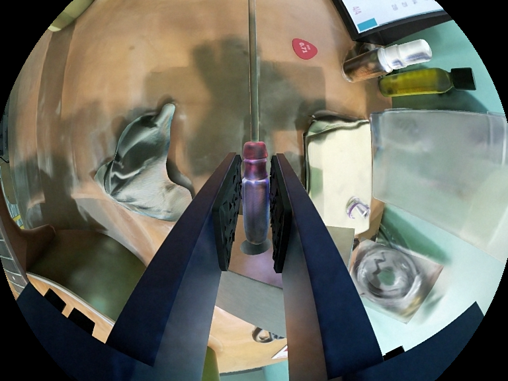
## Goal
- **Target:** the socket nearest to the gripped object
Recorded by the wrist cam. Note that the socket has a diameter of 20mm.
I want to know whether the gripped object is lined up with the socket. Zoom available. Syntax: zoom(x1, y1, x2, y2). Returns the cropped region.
zoom(190, 120, 350, 280)
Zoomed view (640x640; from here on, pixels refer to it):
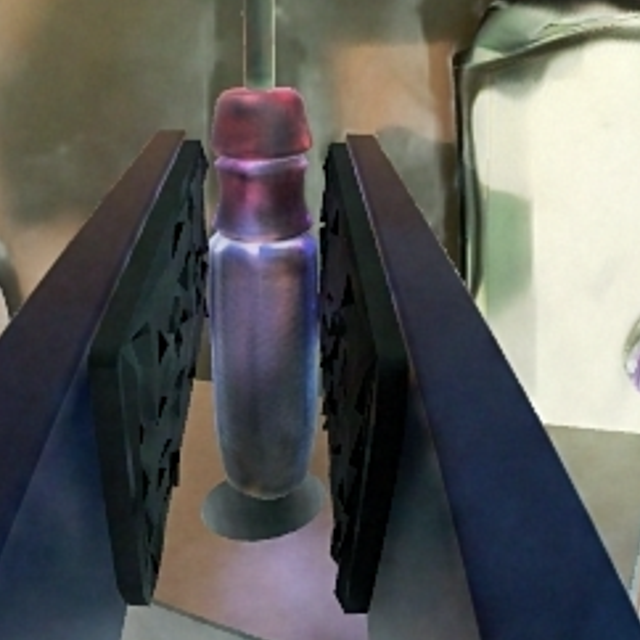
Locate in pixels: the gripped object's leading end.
(266, 478)
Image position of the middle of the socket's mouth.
(262, 501)
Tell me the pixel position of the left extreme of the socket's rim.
(200, 513)
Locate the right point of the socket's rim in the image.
(325, 488)
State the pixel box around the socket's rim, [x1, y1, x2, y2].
[200, 466, 326, 541]
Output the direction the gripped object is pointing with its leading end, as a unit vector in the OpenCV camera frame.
[0.02, 0.94, 0.35]
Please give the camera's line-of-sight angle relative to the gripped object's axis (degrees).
53.9°
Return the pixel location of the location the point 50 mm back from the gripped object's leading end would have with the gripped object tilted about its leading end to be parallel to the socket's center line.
(203, 148)
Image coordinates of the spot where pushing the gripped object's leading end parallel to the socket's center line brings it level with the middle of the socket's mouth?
(273, 509)
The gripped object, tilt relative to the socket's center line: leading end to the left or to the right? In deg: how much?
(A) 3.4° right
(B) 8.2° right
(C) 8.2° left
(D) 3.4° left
C
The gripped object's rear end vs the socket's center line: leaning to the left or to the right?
Right
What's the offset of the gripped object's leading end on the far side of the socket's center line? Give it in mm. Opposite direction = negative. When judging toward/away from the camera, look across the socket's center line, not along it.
-2.7
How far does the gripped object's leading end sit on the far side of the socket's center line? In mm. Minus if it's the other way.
-2.7
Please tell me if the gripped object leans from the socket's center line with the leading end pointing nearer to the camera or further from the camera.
Further
